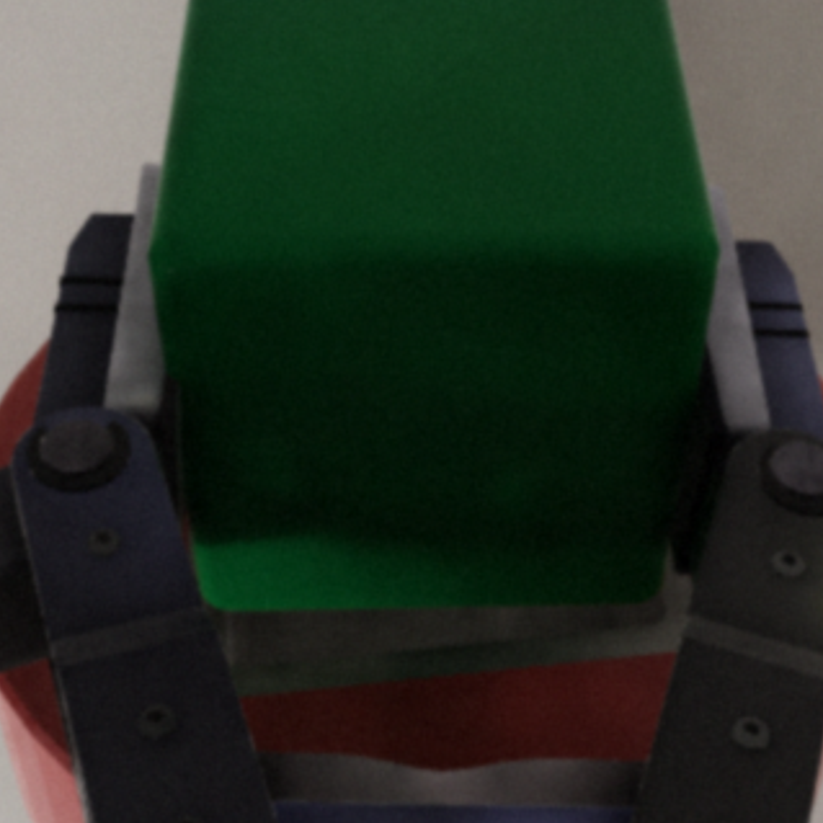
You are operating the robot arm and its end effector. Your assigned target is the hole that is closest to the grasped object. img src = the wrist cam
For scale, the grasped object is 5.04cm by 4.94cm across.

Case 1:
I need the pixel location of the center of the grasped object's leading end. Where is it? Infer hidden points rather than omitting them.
[429, 443]

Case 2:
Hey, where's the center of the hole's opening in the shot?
[423, 478]

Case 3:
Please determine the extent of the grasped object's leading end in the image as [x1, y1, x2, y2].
[201, 298, 663, 618]

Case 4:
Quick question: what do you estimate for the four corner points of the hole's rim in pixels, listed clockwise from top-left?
[209, 353], [582, 324], [671, 624], [228, 668]

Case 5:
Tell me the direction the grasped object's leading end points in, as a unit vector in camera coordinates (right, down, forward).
[0.00, 0.69, 0.72]

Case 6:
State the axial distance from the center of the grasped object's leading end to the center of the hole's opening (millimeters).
10.8

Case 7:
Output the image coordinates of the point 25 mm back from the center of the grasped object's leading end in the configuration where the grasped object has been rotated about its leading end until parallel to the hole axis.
[433, 280]

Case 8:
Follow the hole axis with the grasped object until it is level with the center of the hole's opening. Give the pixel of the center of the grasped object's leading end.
[427, 505]

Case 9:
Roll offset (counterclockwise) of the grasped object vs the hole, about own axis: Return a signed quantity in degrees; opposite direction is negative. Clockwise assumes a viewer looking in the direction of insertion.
-6.8

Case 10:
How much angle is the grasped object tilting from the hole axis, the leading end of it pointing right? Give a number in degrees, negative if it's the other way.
+0.9

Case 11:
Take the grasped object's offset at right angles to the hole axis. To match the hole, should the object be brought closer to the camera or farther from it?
Farther
